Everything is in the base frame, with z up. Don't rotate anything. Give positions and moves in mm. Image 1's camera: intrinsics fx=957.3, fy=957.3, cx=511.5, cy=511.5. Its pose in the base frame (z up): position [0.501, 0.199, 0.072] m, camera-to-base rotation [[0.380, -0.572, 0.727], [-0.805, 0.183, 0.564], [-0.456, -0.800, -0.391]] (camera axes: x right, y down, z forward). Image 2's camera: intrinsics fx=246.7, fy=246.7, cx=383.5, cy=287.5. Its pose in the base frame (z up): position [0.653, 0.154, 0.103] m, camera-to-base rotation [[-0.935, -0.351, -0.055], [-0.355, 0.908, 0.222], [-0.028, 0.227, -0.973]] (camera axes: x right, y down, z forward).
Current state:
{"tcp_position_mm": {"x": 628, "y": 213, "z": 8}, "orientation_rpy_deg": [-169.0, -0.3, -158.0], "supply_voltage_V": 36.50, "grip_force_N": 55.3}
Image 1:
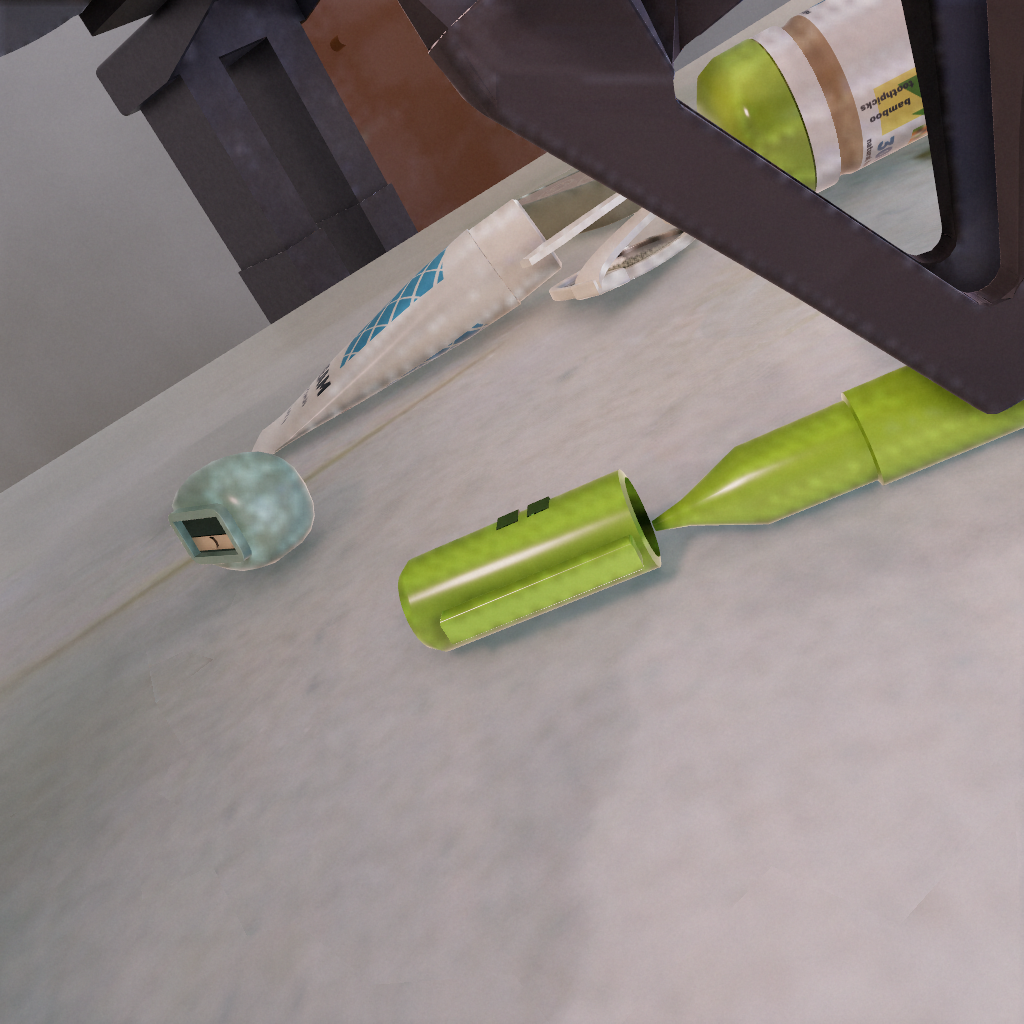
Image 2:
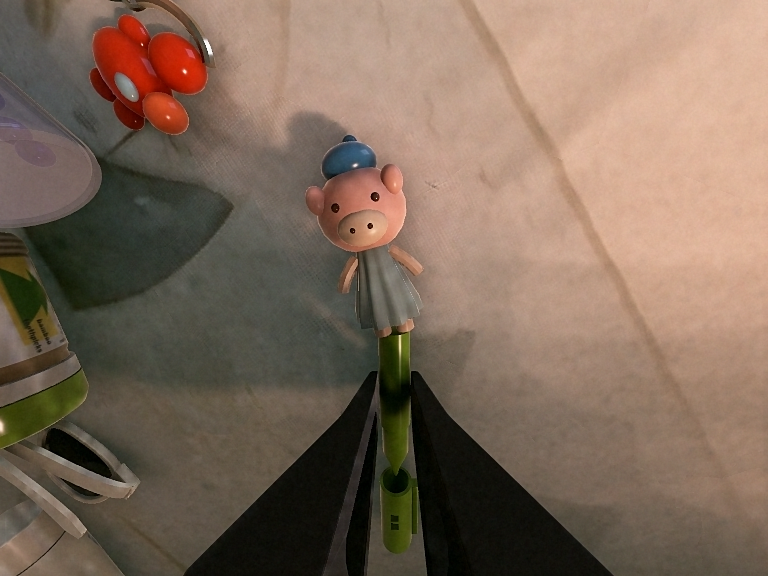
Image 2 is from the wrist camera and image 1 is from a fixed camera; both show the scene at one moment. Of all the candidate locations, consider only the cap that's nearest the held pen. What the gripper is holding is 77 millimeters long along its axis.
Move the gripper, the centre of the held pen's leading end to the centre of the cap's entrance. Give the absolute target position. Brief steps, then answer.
Now at {"x": 628, "y": 213, "z": 8}
Move by {"x": 0, "y": 1, "z": 2}
x: 628 + 0 = 628
y: 213 + 1 = 214
z: 8 + 2 = 10
Answer: {"x": 628, "y": 214, "z": 10}
